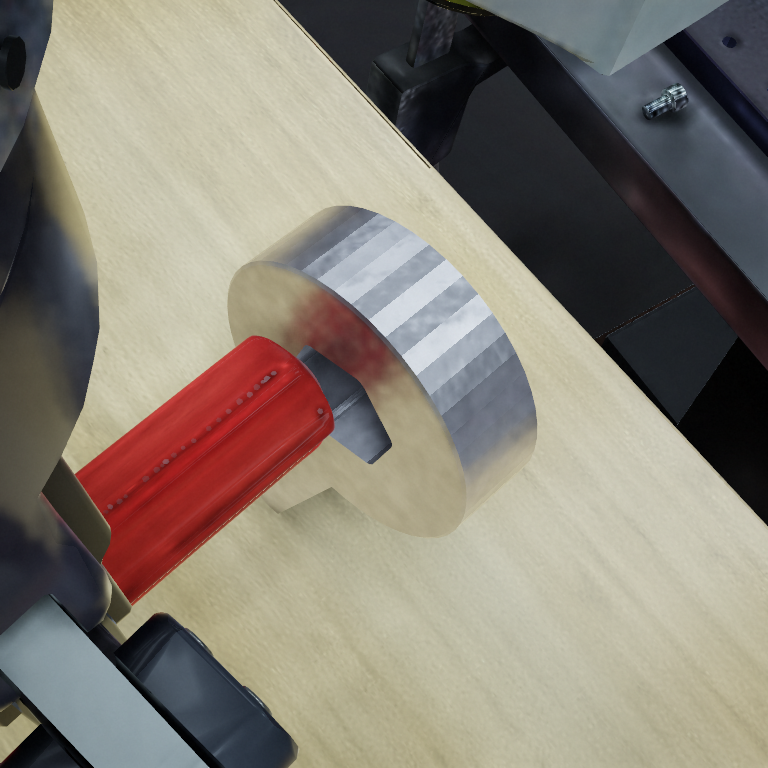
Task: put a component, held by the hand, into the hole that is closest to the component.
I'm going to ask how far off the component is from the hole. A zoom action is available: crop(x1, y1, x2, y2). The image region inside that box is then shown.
crop(0, 210, 400, 610)
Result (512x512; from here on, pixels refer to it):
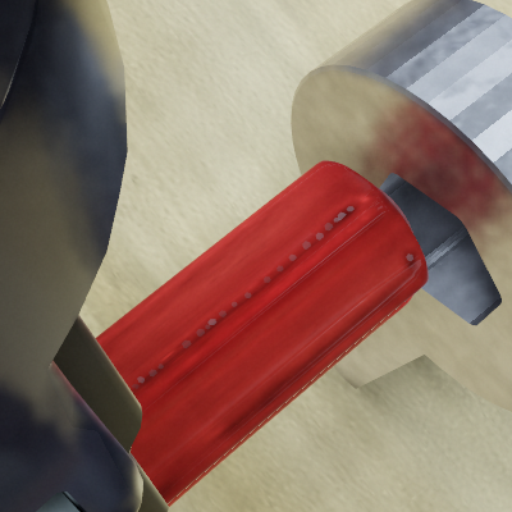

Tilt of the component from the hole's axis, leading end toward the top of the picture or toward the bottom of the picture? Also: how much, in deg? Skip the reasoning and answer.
1.3° up

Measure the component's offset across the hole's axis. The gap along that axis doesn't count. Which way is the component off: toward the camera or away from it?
Away from the camera, 1 mm.

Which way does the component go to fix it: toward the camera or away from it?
Toward the camera, 1 mm.

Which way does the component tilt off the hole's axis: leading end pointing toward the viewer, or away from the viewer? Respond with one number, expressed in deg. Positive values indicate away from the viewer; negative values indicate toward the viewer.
-2.0

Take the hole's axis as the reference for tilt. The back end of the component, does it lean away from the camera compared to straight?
Yes
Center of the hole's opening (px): [434, 250]
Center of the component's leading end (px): [389, 212]
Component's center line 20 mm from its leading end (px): [297, 287]
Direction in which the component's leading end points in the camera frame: [0.70, -0.59, 0.41]
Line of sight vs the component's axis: 68.4°
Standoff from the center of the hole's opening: 1 mm
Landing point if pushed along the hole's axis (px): [394, 207]
